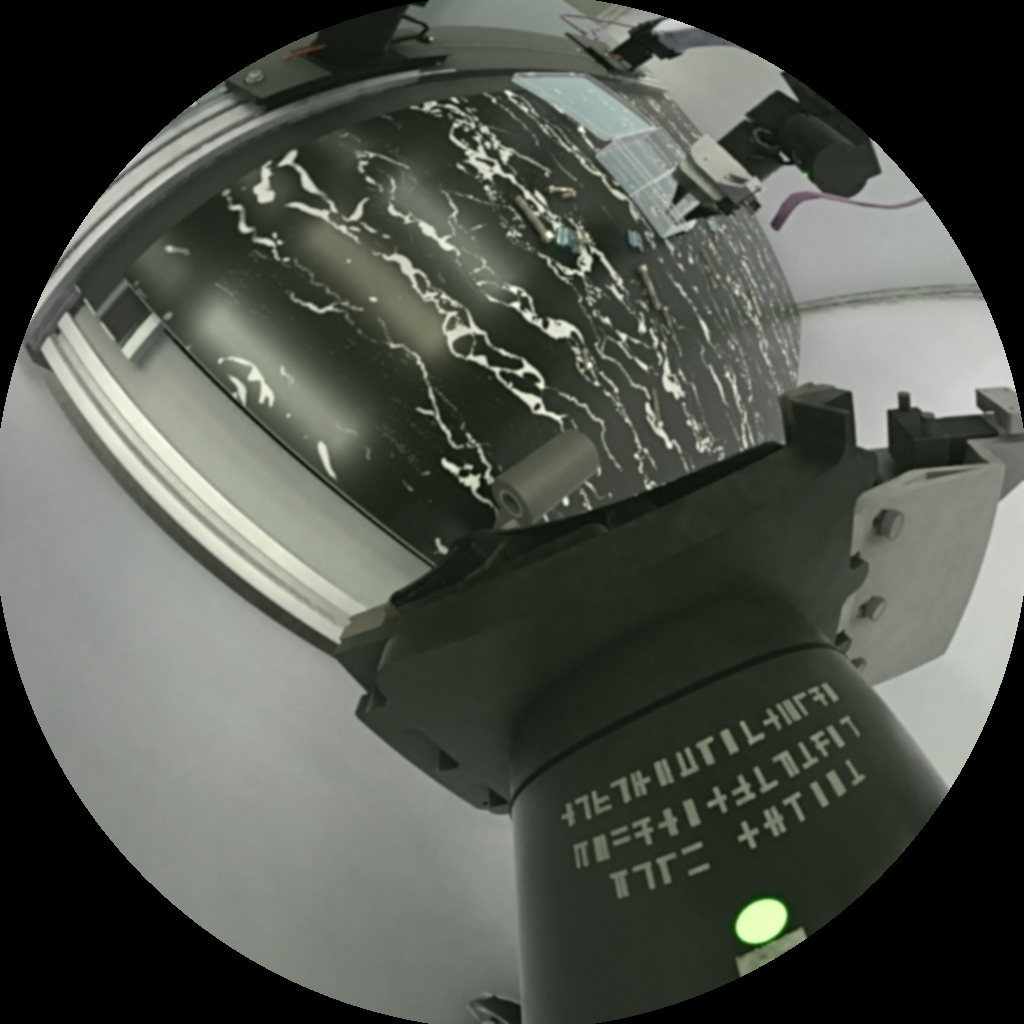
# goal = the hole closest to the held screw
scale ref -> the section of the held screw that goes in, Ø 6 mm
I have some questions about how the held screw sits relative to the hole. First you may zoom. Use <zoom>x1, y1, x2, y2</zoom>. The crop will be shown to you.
<zoom>480, 470, 580, 570</zoom>
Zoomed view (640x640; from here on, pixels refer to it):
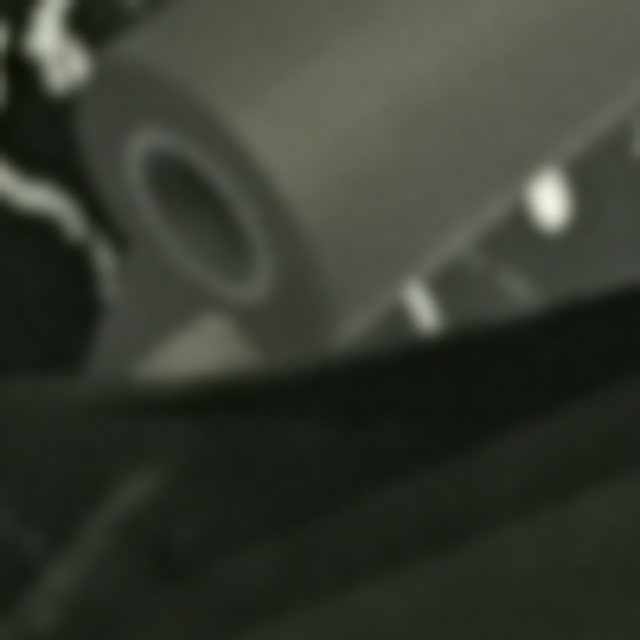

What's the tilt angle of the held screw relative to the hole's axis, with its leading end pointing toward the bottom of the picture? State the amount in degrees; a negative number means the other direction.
-0.5

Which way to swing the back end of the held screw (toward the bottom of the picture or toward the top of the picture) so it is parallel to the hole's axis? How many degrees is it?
0.5° up

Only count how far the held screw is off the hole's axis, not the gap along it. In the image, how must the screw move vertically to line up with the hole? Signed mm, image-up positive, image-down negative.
+8.4 mm

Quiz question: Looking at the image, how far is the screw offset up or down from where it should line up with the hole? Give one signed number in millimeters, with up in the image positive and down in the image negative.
-8.4 mm
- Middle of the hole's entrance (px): [197, 217]
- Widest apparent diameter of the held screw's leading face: 89 px
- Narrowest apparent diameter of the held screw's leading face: 34 px
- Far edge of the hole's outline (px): [171, 240]
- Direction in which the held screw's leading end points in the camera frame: [0.72, -0.57, 0.40]
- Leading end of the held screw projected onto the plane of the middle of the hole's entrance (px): [266, 320]
